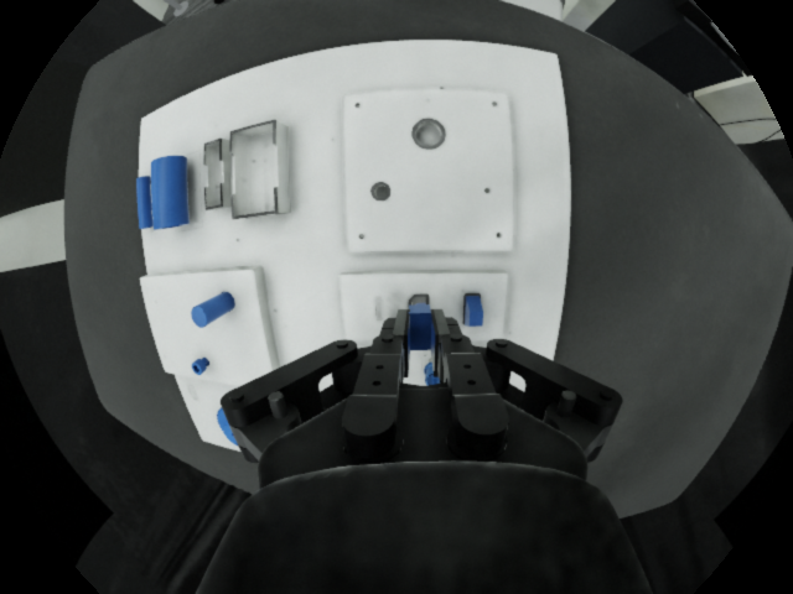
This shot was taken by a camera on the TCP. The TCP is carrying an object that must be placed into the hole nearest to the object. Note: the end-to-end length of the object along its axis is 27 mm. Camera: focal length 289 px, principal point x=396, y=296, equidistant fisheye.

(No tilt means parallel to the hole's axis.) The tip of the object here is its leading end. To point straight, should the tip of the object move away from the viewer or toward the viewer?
toward
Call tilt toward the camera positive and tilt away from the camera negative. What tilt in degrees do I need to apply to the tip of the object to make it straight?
+3°
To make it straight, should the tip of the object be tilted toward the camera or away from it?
The tip should be tilted 3° toward the camera.
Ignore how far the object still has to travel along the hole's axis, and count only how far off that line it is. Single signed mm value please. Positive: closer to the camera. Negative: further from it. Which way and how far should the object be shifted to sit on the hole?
-2
